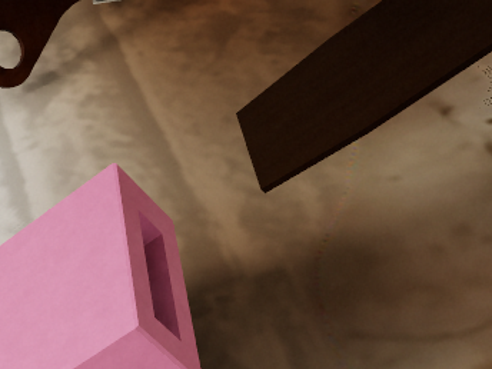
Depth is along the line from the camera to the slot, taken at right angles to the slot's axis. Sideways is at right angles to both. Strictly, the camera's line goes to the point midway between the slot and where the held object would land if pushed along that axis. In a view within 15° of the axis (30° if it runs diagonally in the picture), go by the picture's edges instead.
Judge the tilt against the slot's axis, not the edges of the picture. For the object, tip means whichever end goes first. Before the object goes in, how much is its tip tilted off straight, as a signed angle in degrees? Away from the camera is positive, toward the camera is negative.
+3°

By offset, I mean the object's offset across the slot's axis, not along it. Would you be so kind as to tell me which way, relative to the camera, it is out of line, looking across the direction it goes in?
Away from the camera

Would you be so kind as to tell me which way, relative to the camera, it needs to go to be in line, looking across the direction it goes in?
Toward the camera

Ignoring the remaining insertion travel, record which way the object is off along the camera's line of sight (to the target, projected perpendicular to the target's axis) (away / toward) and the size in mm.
Away, 18.4 mm

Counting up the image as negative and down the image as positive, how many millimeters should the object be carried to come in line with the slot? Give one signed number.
+7.9 mm

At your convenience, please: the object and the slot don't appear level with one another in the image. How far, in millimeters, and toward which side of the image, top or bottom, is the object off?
Toward the top, 7.9 mm

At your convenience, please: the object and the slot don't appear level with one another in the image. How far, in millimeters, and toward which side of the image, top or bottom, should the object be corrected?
Toward the bottom, 7.9 mm
